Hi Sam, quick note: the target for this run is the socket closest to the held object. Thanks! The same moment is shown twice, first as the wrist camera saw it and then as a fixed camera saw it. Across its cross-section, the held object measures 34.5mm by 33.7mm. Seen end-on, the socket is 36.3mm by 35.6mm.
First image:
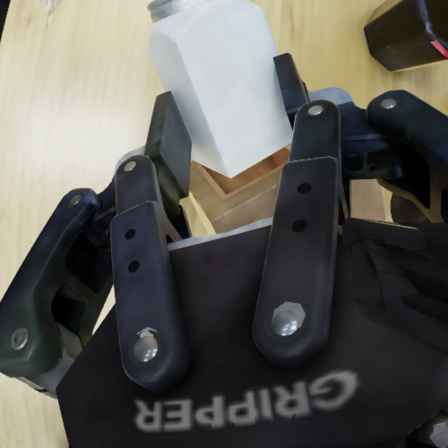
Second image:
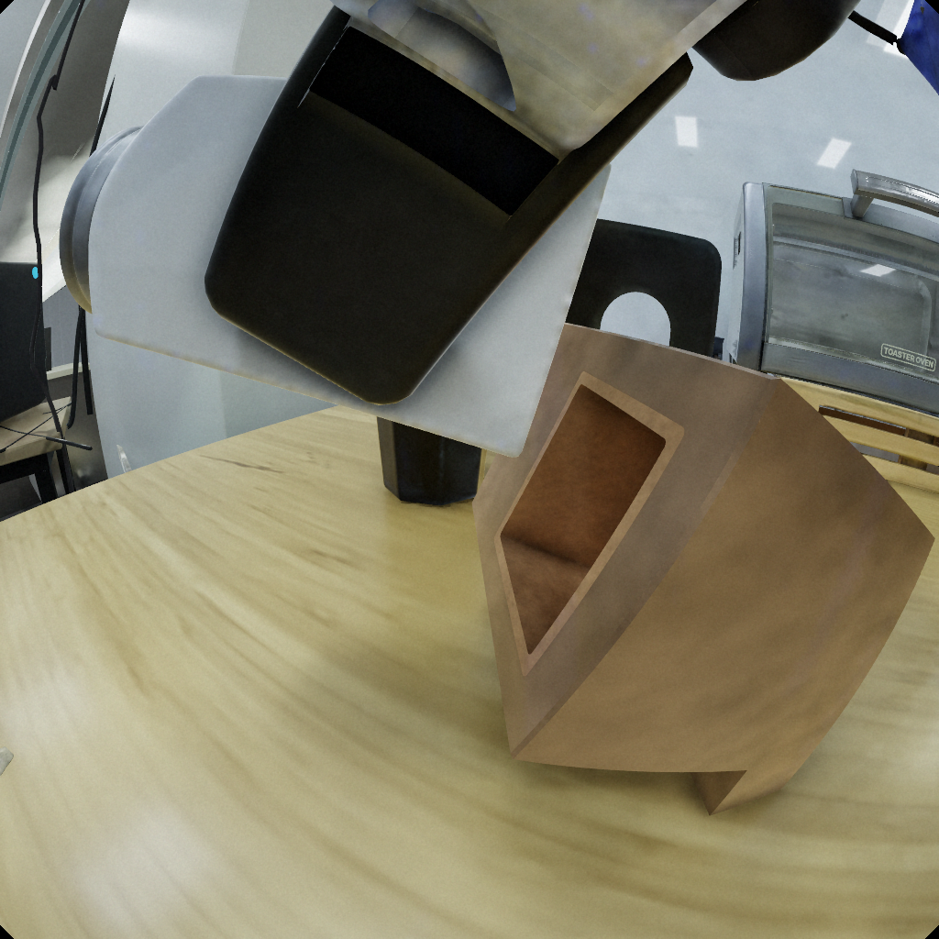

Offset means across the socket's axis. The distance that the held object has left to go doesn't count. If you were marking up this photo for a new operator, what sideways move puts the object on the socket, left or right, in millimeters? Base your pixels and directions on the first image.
Left, 1.8 mm
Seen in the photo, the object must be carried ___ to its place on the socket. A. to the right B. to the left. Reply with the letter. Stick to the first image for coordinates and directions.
B
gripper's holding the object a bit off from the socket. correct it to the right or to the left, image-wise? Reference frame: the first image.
to the left
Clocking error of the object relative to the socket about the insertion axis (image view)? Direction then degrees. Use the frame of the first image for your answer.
CCW 9 deg
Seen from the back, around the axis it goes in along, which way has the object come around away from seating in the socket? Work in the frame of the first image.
Counterclockwise
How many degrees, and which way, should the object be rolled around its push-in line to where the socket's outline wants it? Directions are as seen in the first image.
9° clockwise.
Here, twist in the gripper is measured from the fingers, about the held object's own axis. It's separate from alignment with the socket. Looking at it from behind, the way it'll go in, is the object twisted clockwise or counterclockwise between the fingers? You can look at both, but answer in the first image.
counterclockwise
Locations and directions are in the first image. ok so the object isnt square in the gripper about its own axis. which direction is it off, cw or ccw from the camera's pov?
ccw
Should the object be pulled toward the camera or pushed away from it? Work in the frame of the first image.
pushed
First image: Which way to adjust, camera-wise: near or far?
Far.
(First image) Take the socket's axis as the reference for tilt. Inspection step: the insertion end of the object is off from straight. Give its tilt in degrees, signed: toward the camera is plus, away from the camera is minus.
7°
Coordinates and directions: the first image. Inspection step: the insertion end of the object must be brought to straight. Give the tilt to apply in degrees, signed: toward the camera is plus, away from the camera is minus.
-7°
